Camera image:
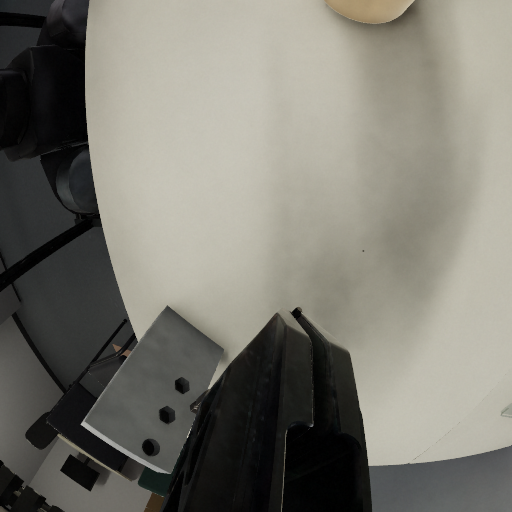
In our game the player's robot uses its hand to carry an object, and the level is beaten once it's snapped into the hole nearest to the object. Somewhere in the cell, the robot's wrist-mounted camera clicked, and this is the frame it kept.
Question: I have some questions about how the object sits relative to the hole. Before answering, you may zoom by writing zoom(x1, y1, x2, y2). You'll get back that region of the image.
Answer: zoom(130, 360, 230, 460)
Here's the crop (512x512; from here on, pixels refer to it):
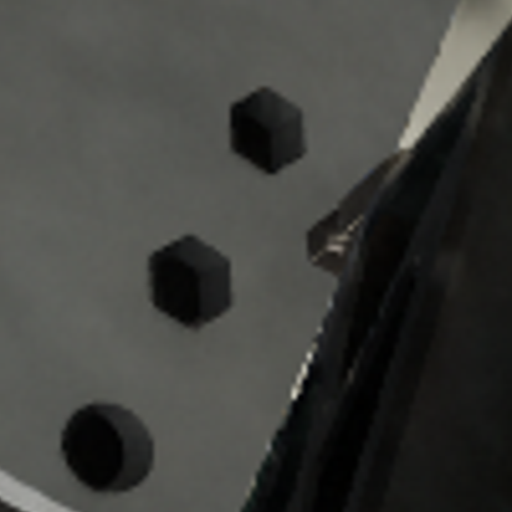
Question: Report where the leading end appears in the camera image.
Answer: (330, 250)
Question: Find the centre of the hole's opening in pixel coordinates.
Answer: (191, 281)
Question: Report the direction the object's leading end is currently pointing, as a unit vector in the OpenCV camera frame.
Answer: [-0.51, 0.72, 0.47]
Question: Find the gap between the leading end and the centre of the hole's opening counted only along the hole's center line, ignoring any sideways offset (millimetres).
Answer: 30.2
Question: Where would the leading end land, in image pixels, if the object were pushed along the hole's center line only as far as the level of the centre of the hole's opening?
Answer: (226, 286)
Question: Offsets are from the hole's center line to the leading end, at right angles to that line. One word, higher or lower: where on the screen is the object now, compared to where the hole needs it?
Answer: lower
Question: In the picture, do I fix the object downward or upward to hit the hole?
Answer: Fix it upward in the picture.
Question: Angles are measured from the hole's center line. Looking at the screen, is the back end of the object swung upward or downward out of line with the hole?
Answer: upward
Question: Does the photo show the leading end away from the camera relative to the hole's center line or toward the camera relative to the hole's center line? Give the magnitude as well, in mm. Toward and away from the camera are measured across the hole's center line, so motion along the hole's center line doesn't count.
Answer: 4.4 mm away
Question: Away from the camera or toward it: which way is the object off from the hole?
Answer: away
